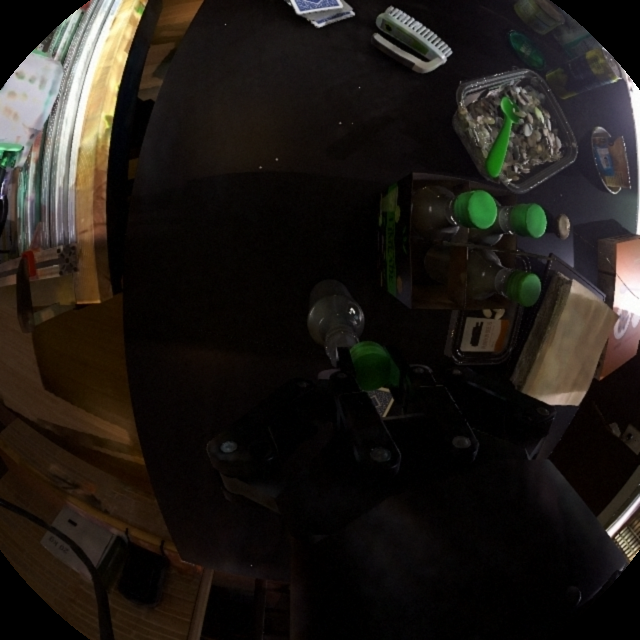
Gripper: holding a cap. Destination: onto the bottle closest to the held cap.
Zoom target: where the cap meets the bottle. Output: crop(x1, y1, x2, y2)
crop(310, 300, 430, 420)
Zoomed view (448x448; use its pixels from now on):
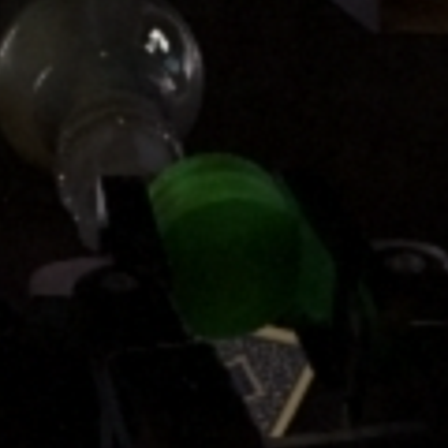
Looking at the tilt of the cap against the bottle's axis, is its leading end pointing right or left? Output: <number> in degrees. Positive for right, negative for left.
0
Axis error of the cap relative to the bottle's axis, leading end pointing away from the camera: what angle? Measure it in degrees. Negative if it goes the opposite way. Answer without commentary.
0
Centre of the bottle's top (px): (130, 211)
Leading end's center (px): (209, 222)
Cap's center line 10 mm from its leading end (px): (220, 249)
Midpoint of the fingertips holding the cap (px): (204, 222)
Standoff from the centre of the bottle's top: 8 mm
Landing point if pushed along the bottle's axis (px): (201, 202)
